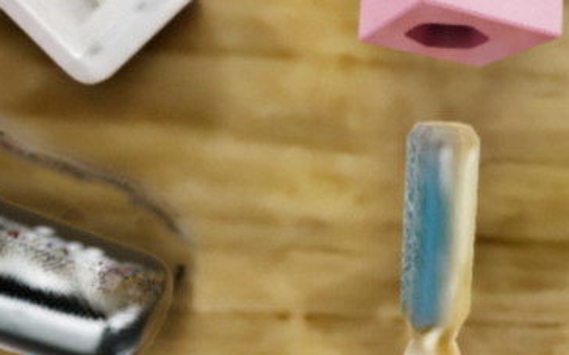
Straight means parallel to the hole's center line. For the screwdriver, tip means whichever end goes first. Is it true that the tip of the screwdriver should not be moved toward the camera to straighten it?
Yes
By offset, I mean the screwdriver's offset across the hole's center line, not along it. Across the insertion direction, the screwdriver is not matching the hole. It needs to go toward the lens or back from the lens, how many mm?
Toward the lens, 4 mm.
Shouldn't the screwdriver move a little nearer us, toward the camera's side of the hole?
Yes
